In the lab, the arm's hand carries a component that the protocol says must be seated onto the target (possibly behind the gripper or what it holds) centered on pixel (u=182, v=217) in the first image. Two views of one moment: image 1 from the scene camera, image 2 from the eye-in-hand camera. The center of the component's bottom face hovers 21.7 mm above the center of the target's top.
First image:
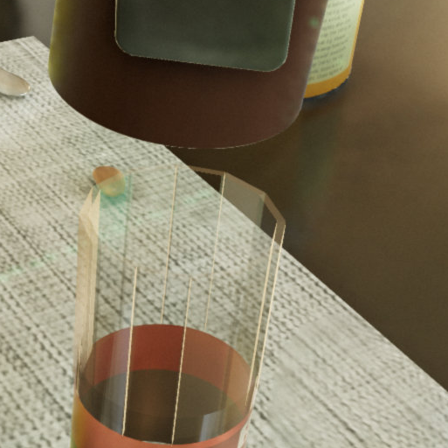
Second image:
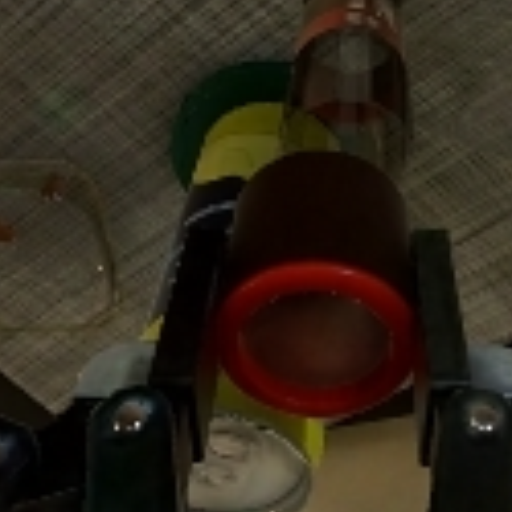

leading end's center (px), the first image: (176, 81)
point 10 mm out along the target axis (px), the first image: (188, 164)
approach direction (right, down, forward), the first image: [-0.09, 0.80, 0.59]
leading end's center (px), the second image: (321, 222)
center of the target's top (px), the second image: (344, 152)
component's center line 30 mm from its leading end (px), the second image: (314, 322)
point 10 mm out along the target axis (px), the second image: (342, 178)
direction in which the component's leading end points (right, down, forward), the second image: [0.01, -0.48, 0.88]
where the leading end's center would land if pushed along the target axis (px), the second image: (327, 163)
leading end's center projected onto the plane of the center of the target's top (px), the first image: (165, 201)
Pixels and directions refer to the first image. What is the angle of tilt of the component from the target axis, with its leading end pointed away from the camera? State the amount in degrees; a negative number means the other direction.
1
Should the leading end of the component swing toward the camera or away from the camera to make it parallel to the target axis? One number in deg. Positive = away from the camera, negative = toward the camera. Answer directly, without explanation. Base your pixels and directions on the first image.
-1
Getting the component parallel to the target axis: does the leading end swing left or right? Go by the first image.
right
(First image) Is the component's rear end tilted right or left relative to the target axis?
right
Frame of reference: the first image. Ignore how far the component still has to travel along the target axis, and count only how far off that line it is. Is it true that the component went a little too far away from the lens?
Yes
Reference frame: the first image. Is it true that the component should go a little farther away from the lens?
No
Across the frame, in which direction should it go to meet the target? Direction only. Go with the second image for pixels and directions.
right
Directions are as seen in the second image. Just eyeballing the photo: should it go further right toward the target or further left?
It should go further right.
